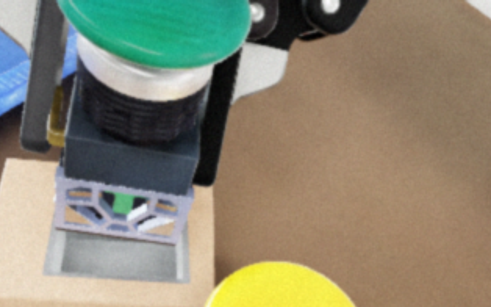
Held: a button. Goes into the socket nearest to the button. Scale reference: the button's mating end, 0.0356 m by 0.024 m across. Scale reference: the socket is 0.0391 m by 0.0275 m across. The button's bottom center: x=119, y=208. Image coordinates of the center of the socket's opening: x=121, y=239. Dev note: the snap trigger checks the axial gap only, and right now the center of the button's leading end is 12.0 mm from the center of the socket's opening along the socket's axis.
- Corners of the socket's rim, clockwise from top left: x=62, y=201, x=183, y=210, x=182, y=279, x=50, y=271
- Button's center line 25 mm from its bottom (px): x=130, y=154
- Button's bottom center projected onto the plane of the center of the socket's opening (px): x=119, y=233
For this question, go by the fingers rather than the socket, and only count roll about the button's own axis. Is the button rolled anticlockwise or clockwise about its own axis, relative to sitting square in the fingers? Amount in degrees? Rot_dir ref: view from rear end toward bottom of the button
0°
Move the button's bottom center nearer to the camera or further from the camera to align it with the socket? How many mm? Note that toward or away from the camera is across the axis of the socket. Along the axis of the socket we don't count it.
Nearer, 2.4 mm
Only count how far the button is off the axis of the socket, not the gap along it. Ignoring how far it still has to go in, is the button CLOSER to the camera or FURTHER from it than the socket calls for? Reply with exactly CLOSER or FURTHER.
FURTHER
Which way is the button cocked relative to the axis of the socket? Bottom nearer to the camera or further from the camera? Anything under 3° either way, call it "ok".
Further
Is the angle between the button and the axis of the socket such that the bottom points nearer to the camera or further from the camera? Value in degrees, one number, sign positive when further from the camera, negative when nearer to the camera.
+6
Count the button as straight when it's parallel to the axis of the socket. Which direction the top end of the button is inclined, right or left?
It is inclined to the right.
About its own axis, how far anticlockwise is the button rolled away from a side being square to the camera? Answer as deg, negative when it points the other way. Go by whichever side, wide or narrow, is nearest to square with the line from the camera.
+4
